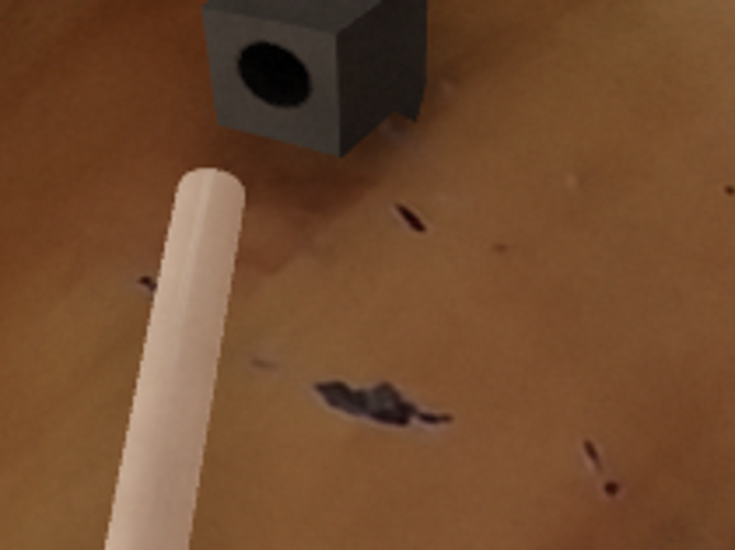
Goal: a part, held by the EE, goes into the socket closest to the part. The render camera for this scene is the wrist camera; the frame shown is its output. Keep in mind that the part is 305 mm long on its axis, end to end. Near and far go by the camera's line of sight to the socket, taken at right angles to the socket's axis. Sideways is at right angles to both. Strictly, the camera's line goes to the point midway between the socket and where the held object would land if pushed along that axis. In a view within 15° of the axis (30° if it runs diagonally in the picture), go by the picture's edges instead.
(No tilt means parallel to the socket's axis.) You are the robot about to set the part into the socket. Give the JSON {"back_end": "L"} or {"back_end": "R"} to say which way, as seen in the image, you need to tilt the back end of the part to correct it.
{"back_end": "L"}
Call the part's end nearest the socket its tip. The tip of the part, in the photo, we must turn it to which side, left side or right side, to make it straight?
right
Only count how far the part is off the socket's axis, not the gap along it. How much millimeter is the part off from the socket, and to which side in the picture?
8.6 mm to the right
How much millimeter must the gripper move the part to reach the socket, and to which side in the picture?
8.6 mm to the left
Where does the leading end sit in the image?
(211, 190)
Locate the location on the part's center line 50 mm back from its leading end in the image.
(178, 424)
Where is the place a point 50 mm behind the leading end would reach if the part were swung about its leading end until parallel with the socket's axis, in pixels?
(24, 371)
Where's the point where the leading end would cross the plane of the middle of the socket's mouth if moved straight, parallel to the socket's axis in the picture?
(311, 105)
